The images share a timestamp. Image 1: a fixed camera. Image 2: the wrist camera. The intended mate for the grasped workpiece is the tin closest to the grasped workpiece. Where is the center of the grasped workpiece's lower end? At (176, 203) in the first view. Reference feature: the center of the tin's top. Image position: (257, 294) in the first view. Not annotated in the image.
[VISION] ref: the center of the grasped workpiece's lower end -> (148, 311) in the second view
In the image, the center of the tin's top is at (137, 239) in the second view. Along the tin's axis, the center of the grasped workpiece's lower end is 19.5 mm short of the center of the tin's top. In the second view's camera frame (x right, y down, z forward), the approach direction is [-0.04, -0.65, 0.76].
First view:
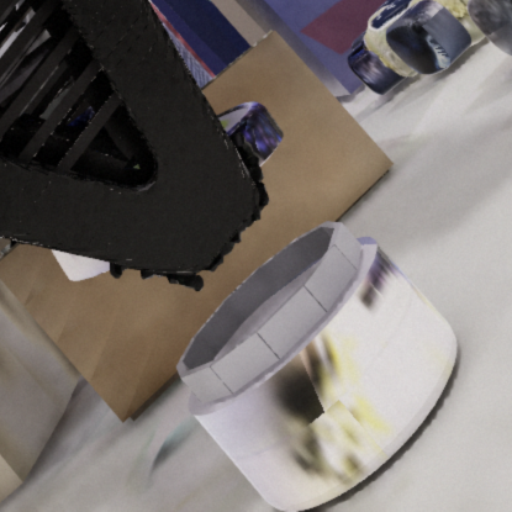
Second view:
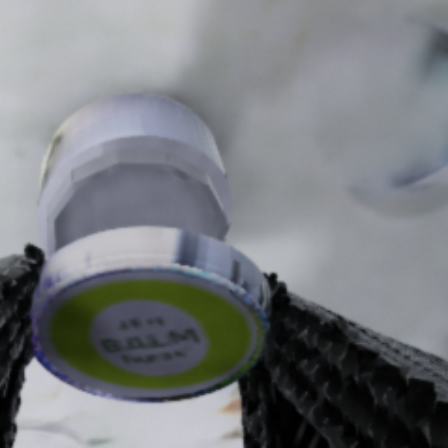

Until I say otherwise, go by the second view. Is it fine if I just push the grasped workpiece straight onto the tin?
No. Tilt the grasped workpiece's rear end 8° right and 6° to the near side, pivoting on its leading end. Then guide it straight on.
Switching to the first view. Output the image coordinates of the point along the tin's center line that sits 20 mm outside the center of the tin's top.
(175, 200)
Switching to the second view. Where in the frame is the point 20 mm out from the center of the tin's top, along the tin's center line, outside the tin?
(144, 314)
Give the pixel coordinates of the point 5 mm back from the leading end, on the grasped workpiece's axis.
(146, 336)
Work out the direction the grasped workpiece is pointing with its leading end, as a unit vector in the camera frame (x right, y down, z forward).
[0.08, -0.73, 0.68]
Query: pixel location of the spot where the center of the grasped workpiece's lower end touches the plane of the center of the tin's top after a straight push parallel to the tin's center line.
(140, 238)
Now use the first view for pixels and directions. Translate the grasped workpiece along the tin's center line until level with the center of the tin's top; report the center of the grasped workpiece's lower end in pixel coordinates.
(256, 295)
